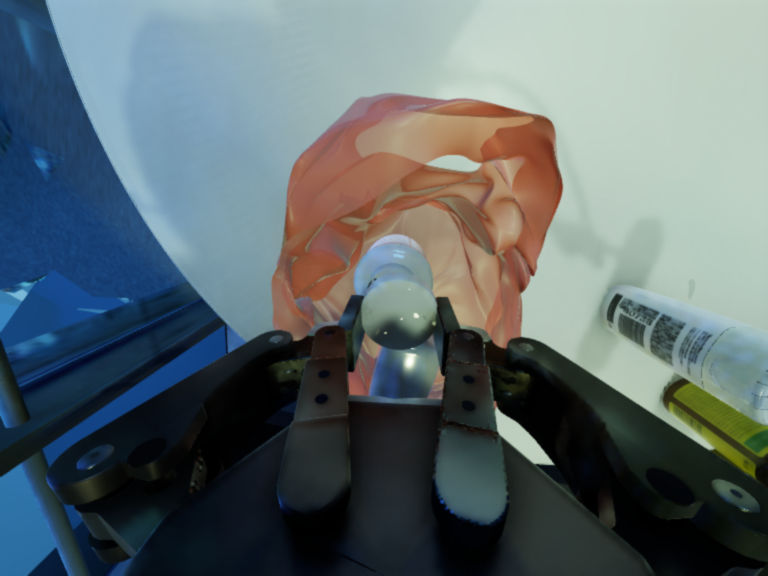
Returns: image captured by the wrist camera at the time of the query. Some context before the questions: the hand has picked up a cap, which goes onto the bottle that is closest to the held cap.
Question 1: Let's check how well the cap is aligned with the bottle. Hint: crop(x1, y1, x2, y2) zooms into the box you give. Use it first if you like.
crop(320, 230, 450, 360)
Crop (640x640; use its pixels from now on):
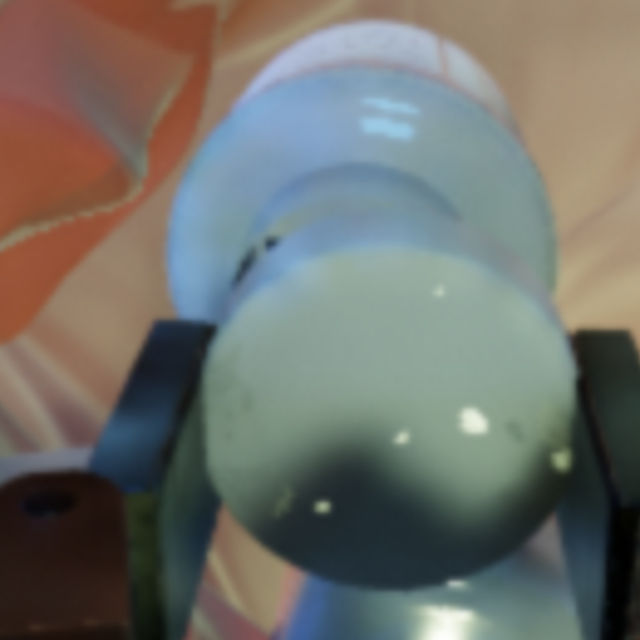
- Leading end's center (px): (389, 381)
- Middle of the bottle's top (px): (353, 318)
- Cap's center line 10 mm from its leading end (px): (388, 422)
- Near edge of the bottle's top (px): (364, 195)
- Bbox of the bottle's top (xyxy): [228, 195, 480, 434]
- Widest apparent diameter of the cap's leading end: 363 px
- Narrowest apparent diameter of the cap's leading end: 328 px
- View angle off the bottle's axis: 19.0°
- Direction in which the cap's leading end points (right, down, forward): [0.07, -0.35, 0.93]
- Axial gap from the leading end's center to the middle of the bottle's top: 20 mm
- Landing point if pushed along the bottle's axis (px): (392, 320)
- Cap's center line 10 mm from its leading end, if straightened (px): (388, 417)
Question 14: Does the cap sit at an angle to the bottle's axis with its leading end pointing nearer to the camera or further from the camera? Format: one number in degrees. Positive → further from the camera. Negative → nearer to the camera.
-3.2
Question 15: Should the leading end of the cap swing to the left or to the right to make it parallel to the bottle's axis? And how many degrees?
Right, 0.3°
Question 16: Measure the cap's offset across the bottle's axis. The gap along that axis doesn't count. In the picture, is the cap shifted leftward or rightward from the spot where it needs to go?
It's shifted rightward.
